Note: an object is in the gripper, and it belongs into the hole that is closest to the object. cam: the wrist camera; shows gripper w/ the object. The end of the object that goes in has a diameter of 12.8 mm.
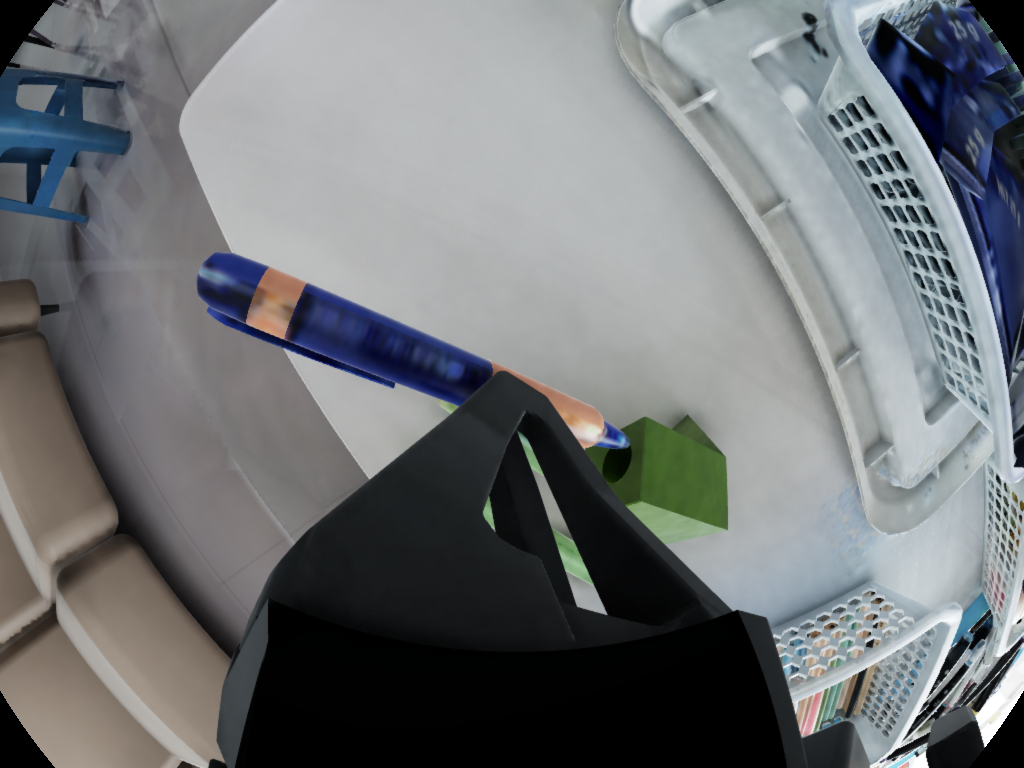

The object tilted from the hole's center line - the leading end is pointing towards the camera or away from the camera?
away
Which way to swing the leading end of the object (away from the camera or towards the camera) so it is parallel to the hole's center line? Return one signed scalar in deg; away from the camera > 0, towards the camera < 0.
-12
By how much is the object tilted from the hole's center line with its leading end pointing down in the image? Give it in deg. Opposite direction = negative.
-2
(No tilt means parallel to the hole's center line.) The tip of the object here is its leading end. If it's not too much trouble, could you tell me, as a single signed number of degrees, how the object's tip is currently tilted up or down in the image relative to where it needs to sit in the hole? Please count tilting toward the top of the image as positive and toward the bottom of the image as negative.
+2°
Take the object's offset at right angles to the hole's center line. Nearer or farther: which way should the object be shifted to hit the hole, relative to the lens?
Farther
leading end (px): (626, 443)
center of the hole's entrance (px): (616, 461)
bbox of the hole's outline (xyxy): [602, 440, 631, 483]
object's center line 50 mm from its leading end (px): (491, 391)
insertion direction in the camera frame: [0.87, 0.39, 0.29]
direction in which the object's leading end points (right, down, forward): [0.81, 0.33, 0.48]
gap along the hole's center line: 2.8 mm
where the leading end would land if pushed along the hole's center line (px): (633, 446)
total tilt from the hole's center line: 12°
